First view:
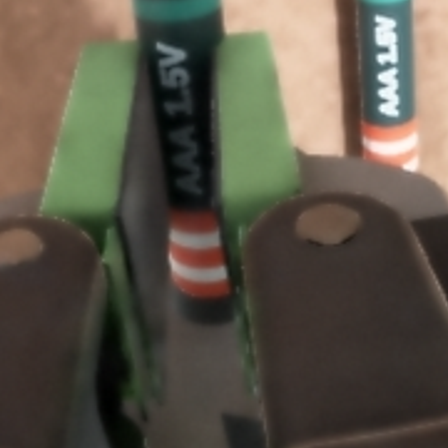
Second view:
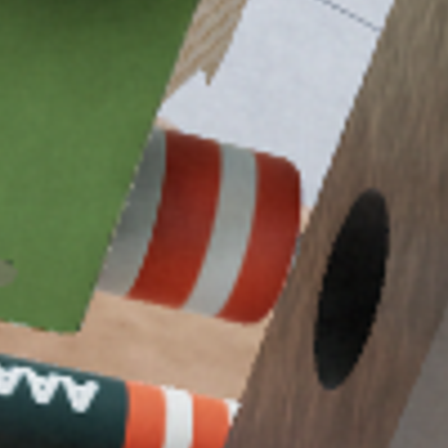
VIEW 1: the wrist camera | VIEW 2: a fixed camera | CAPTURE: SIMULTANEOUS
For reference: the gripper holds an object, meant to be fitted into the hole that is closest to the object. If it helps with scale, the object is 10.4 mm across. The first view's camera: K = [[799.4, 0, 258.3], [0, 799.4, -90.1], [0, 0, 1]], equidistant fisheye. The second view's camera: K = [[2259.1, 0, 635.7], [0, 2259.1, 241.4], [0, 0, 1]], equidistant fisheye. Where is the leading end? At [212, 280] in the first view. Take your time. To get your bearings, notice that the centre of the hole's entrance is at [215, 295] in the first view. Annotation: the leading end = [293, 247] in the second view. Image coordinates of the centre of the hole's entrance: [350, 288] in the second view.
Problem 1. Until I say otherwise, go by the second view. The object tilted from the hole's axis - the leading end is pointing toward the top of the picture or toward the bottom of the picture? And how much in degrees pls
0°
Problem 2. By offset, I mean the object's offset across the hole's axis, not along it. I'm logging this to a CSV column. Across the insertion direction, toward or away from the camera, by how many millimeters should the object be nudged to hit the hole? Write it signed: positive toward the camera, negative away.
-1.1
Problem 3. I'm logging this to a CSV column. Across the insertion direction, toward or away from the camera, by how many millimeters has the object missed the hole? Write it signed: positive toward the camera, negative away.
1.1
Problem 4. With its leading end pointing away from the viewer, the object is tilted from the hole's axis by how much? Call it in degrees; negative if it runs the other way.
0
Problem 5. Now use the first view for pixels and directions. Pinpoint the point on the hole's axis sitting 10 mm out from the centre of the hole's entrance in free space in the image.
[207, 240]
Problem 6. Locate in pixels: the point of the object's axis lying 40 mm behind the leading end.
[177, 7]
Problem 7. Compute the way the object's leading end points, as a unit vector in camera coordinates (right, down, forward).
[0.08, 0.97, 0.23]
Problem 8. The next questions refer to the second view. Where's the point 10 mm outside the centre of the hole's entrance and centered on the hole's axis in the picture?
[195, 252]
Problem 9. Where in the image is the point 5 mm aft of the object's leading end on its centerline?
[214, 229]
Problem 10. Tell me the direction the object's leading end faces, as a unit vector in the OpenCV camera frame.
[0.89, 0.22, 0.40]
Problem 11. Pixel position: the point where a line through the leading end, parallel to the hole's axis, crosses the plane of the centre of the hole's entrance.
[361, 264]
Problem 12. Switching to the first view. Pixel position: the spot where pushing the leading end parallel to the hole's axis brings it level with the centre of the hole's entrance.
[216, 304]
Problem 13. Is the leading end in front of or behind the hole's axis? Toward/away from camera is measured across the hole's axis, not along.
In front
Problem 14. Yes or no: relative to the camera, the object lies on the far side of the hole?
No
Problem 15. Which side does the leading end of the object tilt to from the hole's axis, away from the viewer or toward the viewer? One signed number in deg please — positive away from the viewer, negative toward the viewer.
0
